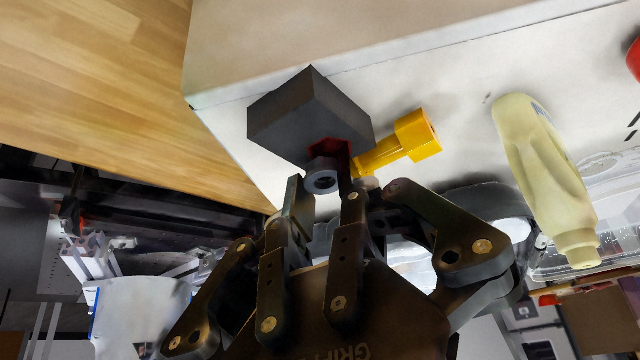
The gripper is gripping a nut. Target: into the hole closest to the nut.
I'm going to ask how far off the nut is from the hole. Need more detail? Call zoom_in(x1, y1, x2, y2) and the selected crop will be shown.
zoom_in(270, 110, 370, 210)
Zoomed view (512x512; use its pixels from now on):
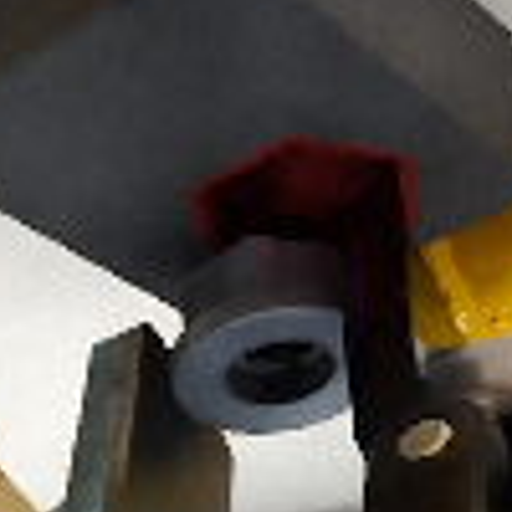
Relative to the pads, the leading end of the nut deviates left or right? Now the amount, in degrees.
0 deg
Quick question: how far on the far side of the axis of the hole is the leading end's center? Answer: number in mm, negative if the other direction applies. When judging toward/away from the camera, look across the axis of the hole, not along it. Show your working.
Leading end at (262, 290), hole at (305, 211)
Gap along the axis ≈ 4.0 mm
Pushed straight in, it lands at (259, 260)
Its miss has a component of 43.4 px to the far side
Scale that way ≈ 4.9 px/mm
Offset = 43.4 / 4.9 = 8.9 mm
Final answer: 8.9
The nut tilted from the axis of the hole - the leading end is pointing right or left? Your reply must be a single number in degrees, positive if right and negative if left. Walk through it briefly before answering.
Leading end at (262, 290)
10 mm back along its center line: (277, 361)
If it were straight, that would be at (272, 366)
The difference has a component of 6.0 px right
At about 9.07 px/mm, that's 6.0 / 9.07 = 0.7 mm
Its back end leans asin(0.7 / 10) = 4° that way, so its leading end points left
Final answer: -4
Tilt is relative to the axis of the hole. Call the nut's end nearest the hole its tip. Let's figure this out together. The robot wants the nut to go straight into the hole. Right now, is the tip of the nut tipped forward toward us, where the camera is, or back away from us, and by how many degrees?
Back away from us, 5 degrees.
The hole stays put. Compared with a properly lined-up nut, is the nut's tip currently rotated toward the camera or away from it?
The tip is rotated 5° away from the camera.
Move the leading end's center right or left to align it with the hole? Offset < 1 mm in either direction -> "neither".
Right
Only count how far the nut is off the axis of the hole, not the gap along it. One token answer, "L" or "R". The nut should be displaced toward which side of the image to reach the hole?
R
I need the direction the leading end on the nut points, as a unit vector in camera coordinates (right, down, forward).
[-0.16, -0.80, 0.57]
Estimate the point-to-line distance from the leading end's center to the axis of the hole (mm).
10.6
